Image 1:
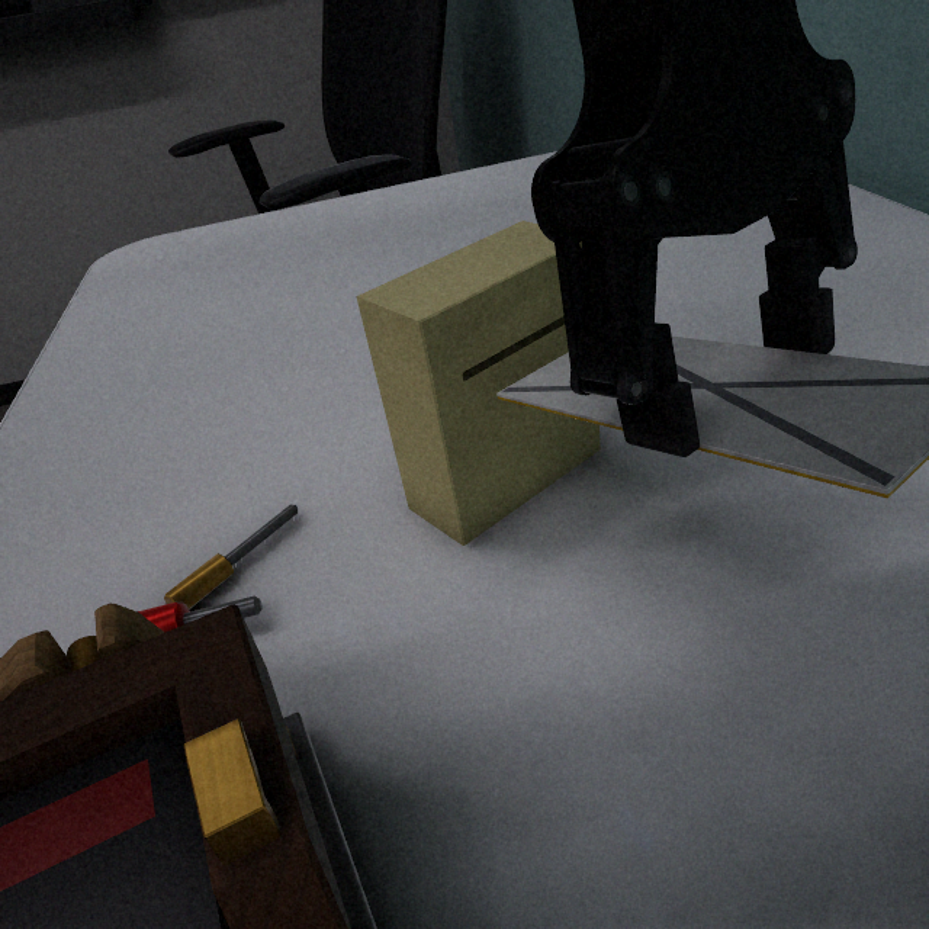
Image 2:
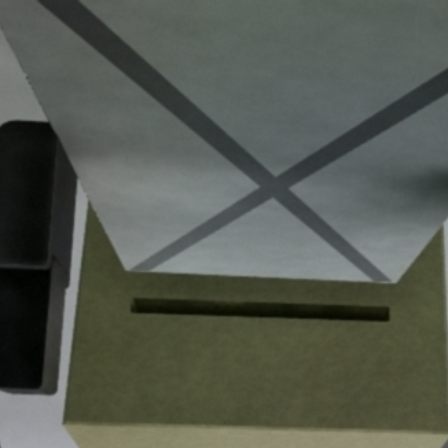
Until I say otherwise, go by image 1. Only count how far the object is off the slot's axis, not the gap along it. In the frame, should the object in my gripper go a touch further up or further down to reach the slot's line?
up
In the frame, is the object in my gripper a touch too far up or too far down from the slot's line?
down
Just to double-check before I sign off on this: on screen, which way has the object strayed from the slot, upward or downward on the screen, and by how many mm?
Downward, 2 mm
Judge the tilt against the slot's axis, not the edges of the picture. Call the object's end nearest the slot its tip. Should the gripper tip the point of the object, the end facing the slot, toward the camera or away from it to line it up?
Toward the camera
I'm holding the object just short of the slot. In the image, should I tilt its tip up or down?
Up
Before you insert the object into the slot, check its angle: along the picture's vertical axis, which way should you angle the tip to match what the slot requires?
Up
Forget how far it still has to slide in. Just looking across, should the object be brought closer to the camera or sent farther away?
closer
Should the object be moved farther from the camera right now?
No
